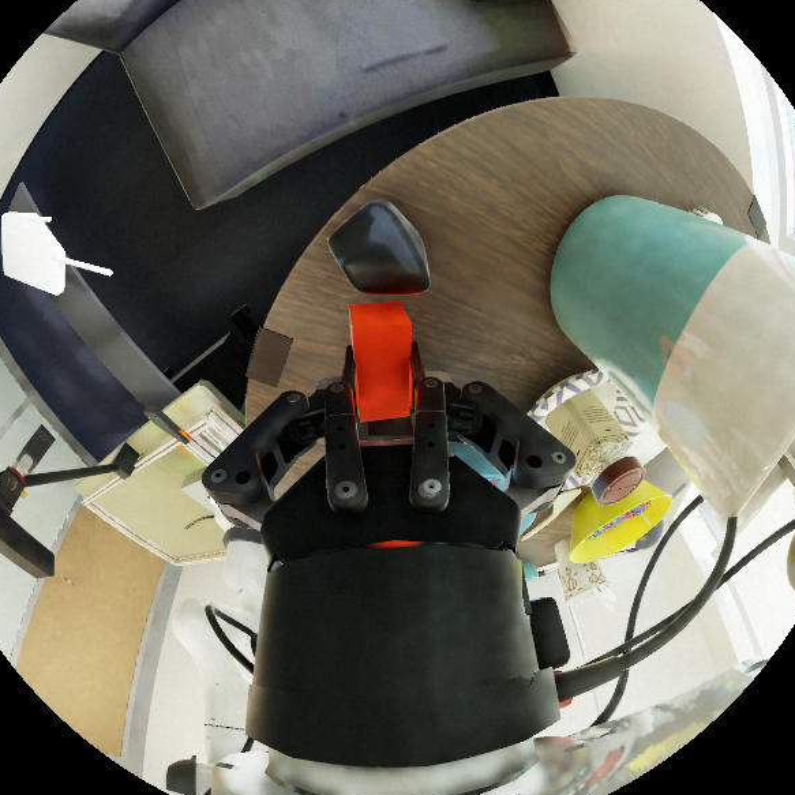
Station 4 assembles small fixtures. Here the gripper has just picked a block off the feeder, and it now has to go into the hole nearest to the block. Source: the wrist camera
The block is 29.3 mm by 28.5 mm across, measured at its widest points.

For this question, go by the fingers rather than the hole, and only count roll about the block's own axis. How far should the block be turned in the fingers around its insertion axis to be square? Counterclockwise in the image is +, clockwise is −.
-6.8°
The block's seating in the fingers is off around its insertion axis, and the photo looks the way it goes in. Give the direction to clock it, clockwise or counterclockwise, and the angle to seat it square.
clockwise, 6.8°
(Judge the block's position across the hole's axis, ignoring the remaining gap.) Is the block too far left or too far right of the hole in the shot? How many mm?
Left, 6.4 mm
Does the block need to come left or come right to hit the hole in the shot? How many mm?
Right, 6.4 mm
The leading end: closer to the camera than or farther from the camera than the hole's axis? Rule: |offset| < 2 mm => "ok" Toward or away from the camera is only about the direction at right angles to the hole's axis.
ok
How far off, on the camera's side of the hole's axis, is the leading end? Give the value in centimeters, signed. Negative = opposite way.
-0.08
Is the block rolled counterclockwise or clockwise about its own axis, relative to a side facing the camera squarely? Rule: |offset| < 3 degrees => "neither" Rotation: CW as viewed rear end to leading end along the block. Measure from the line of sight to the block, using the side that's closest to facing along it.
Counterclockwise
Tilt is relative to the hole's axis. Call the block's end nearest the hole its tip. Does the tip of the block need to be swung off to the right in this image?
No.
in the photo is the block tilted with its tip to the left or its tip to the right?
right
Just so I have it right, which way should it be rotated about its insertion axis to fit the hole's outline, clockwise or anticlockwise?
Clockwise
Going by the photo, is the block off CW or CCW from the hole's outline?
It's off 6.7° CCW.
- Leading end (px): x=381, y=403
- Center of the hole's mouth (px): x=391, y=418
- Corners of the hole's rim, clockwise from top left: x=367, y=402, x=412, y=402, x=417, y=435, x=367, y=435
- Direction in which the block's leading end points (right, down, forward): [0.02, 0.84, 0.55]
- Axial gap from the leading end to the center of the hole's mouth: 1.07 cm
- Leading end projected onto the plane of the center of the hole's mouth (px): x=381, y=417
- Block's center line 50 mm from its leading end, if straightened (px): x=383, y=329
